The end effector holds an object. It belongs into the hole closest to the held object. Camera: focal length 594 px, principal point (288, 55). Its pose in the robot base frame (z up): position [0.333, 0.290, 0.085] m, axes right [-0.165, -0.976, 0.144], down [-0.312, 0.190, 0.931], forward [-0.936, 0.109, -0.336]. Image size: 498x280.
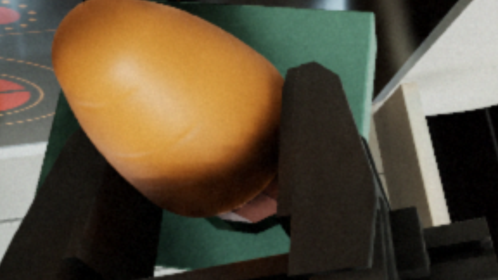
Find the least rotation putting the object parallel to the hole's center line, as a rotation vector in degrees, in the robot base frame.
[0, -10, -8]

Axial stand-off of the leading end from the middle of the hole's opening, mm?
3 mm

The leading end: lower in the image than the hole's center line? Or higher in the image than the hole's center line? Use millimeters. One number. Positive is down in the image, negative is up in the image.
+1

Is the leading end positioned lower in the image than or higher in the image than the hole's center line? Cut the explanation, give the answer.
Lower

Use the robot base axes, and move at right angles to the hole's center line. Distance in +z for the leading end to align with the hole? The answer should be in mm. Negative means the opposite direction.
-1

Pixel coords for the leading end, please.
(250, 155)

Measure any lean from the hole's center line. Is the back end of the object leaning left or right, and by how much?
Left, 9°

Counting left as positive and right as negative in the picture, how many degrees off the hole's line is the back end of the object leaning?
9°

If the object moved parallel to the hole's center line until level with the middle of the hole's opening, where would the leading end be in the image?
(253, 157)

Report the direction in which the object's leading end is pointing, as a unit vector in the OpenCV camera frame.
[0.31, 0.43, 0.85]

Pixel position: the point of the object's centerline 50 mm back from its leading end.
(143, 71)

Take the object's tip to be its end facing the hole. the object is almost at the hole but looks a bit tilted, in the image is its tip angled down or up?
its tip is angled down.

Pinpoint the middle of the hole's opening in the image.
(248, 154)

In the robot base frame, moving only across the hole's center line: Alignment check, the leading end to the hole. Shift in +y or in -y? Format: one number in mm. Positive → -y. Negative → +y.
-1

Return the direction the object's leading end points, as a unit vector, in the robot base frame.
[-0.98, -0.13, 0.16]

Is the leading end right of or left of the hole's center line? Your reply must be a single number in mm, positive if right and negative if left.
+1

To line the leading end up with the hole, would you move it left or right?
Left

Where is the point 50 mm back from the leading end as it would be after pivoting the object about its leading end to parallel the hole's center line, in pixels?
(182, 108)

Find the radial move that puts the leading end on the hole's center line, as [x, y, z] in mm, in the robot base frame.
[0.0, 1.3, -1.1]
